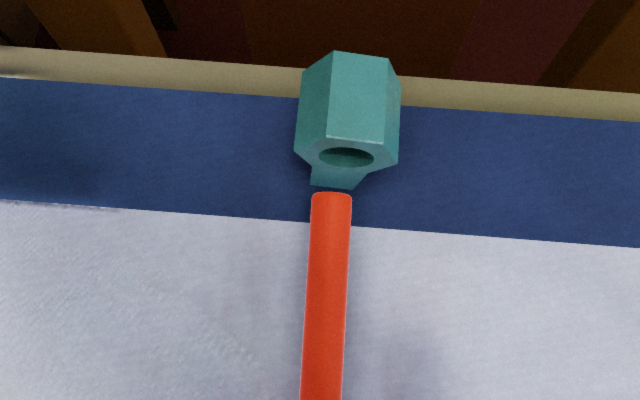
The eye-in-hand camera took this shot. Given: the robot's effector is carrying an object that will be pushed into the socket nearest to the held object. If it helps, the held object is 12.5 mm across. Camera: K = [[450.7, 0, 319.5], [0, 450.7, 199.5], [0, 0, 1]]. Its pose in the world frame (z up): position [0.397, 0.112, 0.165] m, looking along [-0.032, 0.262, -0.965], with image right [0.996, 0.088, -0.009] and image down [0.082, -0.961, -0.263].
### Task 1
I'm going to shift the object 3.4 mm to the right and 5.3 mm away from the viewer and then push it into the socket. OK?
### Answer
No. That move goes the wrong way. Tilt the object's back end 5° toward the viewer, pivoting on its leading end. Shift the object 3.4 mm to the right and 5.3 mm toward the viewer. Then guide it straight in.
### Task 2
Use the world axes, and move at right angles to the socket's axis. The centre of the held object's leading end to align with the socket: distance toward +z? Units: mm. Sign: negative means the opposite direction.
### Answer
5.3
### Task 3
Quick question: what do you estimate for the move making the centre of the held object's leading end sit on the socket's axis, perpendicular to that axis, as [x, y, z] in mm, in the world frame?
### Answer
[3.3, 0.0, 5.3]
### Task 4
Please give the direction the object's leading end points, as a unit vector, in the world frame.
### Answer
[-0.02, 1.00, 0.09]
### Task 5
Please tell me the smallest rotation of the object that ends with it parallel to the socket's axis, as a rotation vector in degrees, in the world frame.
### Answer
[-5, 0, -1]
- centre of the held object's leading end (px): [332, 195]
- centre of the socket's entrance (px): [346, 158]
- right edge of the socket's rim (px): [374, 160]
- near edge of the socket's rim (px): [347, 147]
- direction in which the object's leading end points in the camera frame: [0.06, -0.98, 0.17]
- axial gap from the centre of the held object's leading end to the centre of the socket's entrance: 10.6 mm
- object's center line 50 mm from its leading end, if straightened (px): [317, 365]
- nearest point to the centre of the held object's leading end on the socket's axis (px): [343, 191]
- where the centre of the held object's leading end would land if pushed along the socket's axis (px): [334, 163]
